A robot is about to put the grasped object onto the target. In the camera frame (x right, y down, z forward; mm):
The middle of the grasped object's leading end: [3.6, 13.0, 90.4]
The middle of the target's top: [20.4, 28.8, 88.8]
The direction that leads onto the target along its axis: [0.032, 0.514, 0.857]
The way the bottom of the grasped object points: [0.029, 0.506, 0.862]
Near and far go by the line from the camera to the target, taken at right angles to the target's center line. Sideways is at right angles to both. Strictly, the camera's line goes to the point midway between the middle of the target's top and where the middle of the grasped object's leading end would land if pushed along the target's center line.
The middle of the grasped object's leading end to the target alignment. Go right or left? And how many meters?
0.0202 m right
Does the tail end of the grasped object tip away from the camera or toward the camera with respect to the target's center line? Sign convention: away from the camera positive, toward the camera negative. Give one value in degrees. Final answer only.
0
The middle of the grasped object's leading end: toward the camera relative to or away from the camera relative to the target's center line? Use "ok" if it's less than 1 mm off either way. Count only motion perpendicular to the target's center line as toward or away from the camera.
away
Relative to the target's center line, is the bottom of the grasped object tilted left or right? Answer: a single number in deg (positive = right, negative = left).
0
